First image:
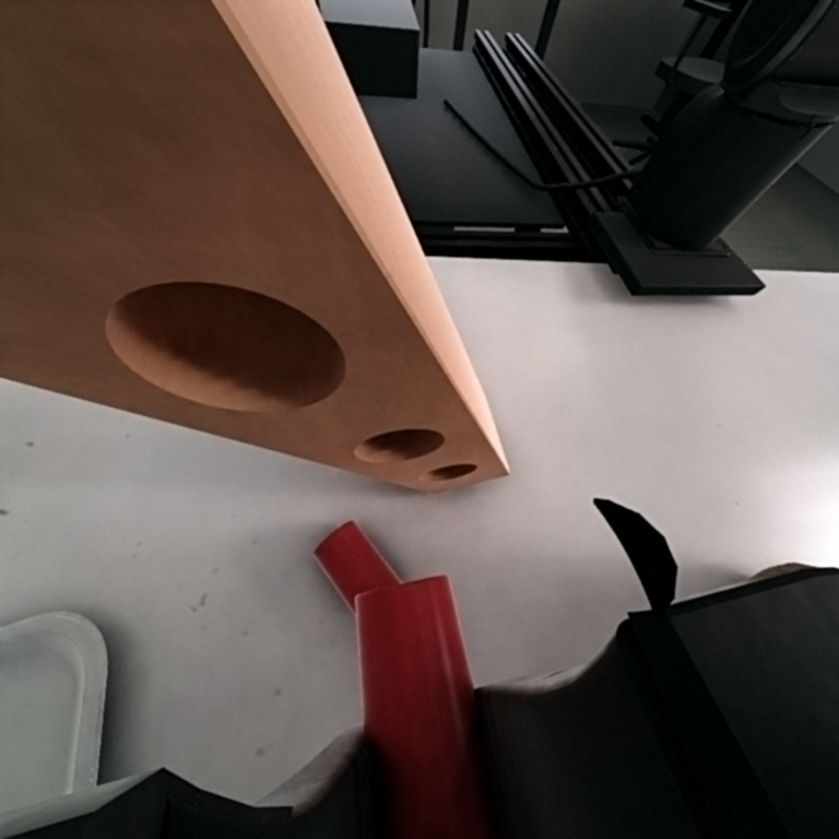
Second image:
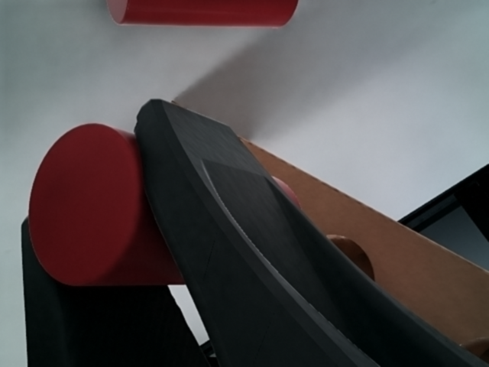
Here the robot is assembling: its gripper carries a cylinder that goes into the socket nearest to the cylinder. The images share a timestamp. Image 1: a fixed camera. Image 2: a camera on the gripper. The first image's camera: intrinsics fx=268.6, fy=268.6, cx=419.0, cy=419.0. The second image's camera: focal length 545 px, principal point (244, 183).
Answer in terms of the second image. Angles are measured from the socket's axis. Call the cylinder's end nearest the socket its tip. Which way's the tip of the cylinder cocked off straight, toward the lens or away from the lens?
Away
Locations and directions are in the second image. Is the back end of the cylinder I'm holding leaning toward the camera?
Yes.
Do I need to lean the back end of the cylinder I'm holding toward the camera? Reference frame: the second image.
No.
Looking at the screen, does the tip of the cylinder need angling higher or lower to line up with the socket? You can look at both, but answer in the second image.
Lower
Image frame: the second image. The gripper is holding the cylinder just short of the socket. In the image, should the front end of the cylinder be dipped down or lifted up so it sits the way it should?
down
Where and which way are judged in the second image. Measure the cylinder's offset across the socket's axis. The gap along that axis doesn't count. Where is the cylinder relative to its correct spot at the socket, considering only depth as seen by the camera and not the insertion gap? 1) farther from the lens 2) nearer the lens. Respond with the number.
1
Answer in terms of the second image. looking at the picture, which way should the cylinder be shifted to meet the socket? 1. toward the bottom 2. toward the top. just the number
1
